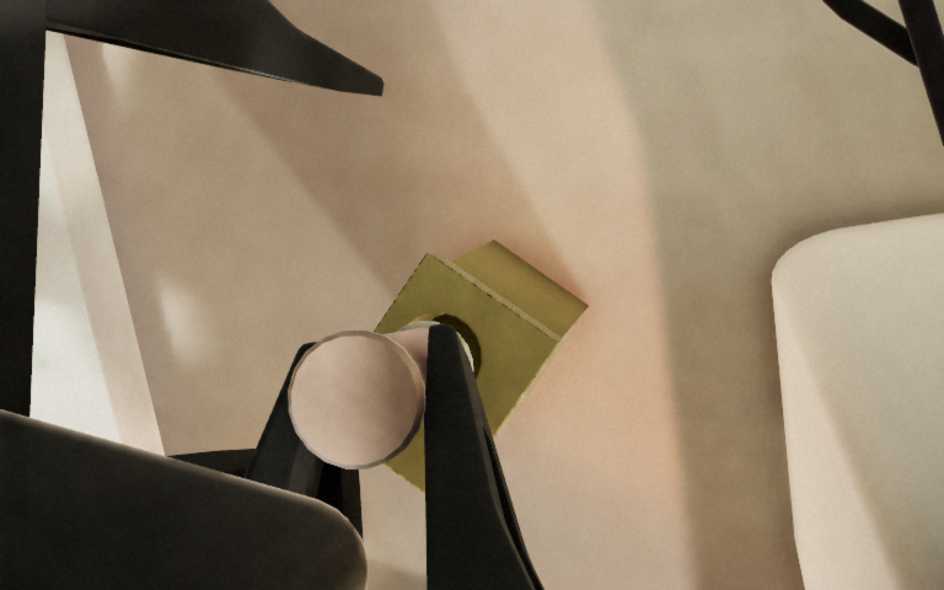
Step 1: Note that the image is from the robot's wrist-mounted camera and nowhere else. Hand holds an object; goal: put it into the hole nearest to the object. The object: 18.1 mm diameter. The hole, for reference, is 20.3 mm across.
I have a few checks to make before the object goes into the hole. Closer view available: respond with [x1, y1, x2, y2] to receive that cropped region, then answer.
[270, 240, 550, 520]
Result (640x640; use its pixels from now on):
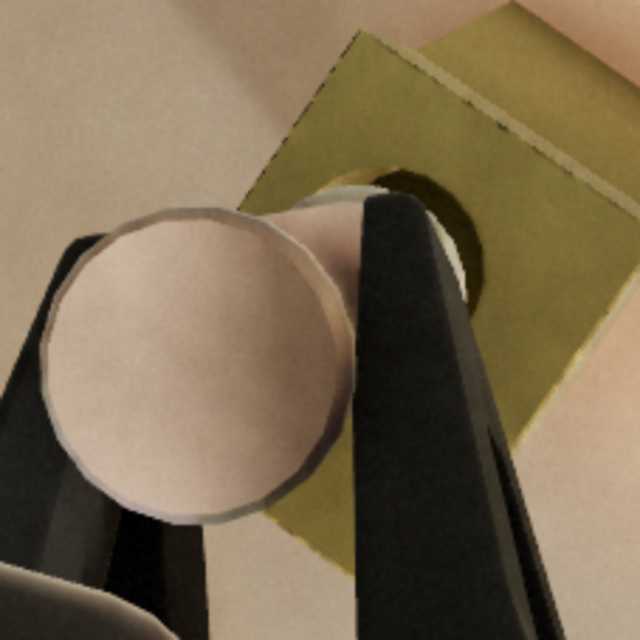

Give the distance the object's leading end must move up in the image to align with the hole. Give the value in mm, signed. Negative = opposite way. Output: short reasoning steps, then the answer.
Leading end at (359, 293), hole at (382, 268)
Gap along the axis ≈ 31.0 mm
Pushed straight in, it lands at (414, 272)
Its miss has a component of 4.7 px down in the image
Scale that way ≈ 9.95 px/mm
Offset = 4.7 / 9.95 = 0.5 mm
So: +0.5

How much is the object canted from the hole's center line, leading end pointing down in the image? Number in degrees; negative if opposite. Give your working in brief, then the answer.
Leading end at (359, 293)
50 mm back along its center line: (203, 361)
If it were straight, that would be at (208, 348)
The difference has a component of 12.8 px down in the image
At about 17.16 px/mm, that's 12.8 / 17.16 = 0.7 mm
Its rear end leans asin(0.7 / 50) = 1° that way, so its leading end points up in the image
So: -1

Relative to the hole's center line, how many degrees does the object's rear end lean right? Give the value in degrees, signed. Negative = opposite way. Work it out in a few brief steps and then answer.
Leading end at (359, 293)
50 mm back along its center line: (203, 361)
If it were straight, that would be at (208, 348)
The difference has a component of 5.4 px left
At about 16.79 px/mm, that's 5.4 / 16.79 = 0.3 mm
Its rear end leans asin(0.3 / 50) = 0° that way
So: 0
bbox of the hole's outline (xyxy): [283, 167, 483, 369]
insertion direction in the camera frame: [0.12, 0.02, 0.99]
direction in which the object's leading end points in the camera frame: [0.13, 0.01, 0.99]
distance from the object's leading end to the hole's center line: 3.2 mm
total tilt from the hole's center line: 1 degree
